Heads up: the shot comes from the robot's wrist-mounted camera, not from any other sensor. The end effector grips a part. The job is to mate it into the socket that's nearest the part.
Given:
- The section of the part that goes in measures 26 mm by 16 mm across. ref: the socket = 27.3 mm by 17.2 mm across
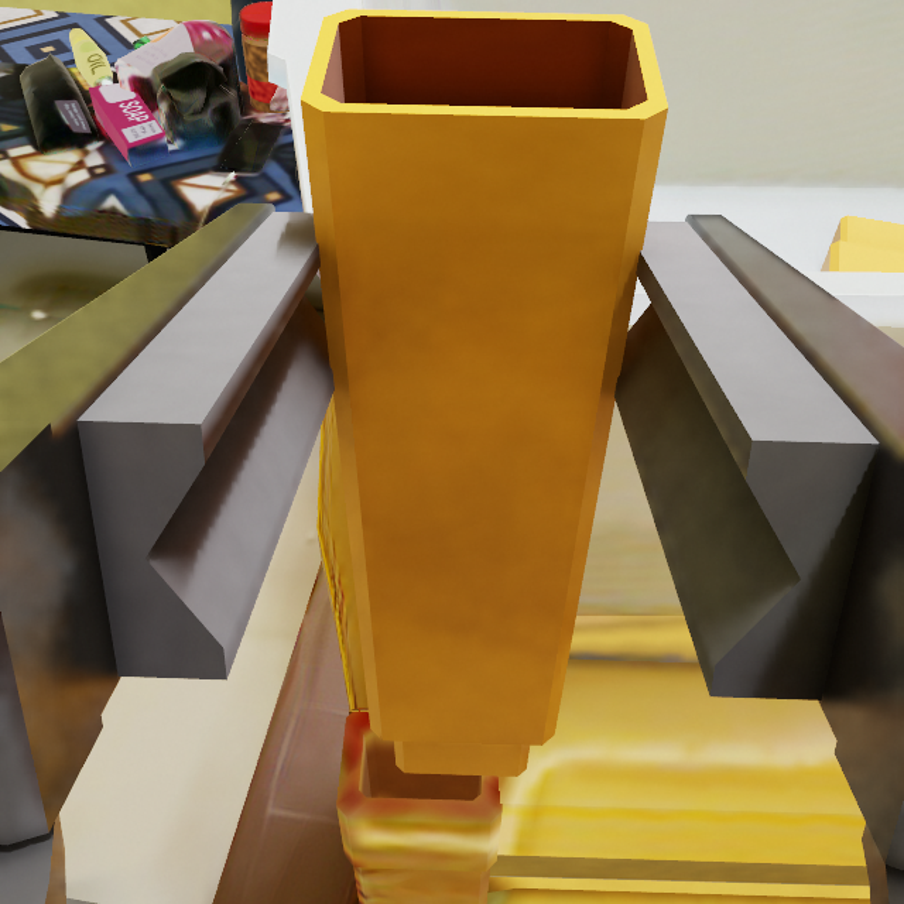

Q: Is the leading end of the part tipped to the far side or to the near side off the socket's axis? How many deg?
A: far side, 1°
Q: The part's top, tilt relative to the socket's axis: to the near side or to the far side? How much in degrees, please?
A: near side, 1°
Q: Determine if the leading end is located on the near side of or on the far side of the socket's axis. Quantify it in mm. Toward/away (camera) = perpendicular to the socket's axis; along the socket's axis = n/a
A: near side, 5.6 mm
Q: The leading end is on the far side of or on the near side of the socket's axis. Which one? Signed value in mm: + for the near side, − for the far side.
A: 5.6
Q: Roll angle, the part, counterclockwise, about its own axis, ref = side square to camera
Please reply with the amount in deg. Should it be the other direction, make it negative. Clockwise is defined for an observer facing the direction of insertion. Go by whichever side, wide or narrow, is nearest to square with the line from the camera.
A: 0
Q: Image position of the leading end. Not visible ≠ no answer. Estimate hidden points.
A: (461, 737)
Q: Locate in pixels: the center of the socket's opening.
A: (421, 762)
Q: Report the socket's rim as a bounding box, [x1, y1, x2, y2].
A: [357, 725, 482, 801]
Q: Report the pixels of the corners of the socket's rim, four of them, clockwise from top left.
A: (364, 725), (482, 729), (482, 801), (357, 797)
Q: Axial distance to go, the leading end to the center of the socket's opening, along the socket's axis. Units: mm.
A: 22.6 mm
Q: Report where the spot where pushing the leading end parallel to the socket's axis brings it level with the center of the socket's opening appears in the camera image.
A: (459, 787)
